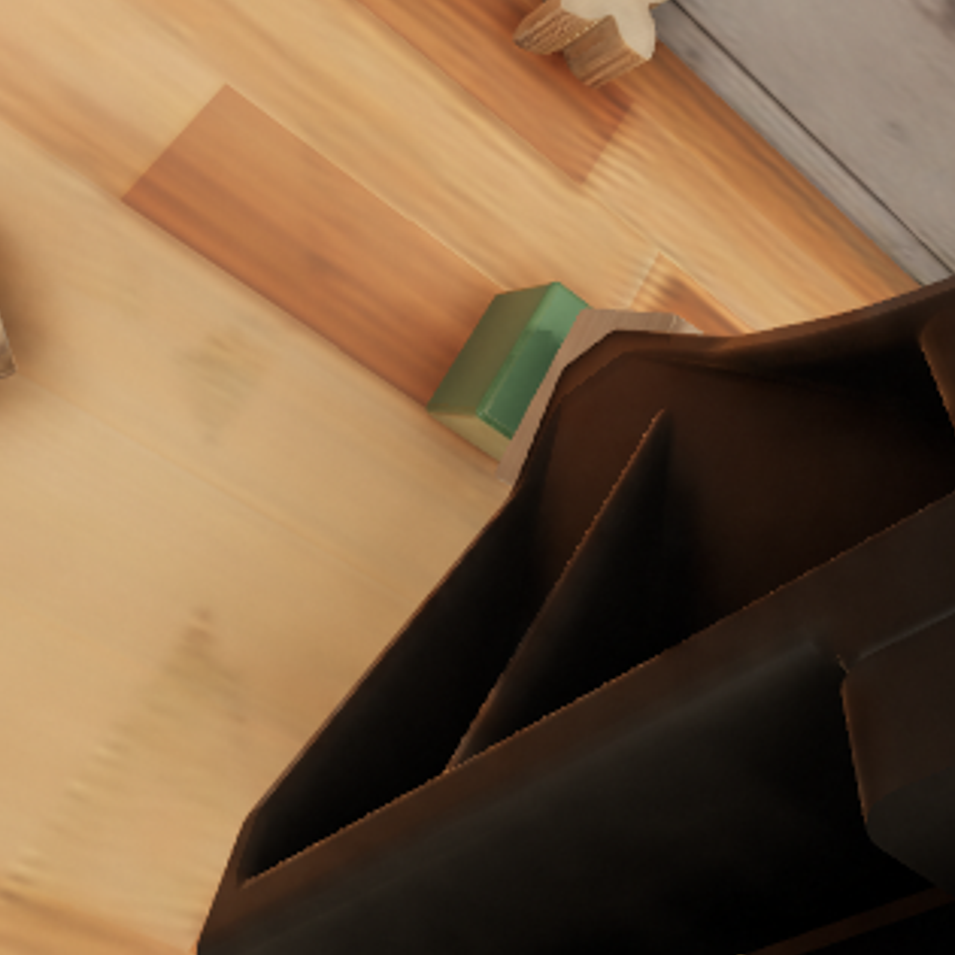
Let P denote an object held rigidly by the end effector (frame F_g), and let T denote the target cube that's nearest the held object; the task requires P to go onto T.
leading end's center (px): (609, 430)
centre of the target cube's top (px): (575, 385)
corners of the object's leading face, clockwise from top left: (581, 306), (713, 392), (638, 554), (491, 475)
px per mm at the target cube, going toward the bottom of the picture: 5.5
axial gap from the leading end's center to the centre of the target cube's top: 2.11 cm
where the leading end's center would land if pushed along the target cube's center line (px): (550, 424)
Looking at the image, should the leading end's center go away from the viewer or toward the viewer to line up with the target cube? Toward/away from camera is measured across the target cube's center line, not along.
away
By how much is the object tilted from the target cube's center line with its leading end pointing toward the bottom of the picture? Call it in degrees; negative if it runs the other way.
-6
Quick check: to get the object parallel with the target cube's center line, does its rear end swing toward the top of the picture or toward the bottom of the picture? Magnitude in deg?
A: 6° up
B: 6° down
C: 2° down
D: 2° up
A
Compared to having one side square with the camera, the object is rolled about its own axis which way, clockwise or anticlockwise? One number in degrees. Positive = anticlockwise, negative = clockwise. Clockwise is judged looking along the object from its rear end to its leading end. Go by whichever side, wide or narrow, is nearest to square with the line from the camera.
-10
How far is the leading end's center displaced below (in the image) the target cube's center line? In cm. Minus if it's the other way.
0.73
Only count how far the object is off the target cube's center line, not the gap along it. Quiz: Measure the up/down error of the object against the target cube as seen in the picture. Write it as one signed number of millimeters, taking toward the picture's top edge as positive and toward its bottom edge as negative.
-7.3 mm
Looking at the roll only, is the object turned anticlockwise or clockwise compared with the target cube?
anticlockwise
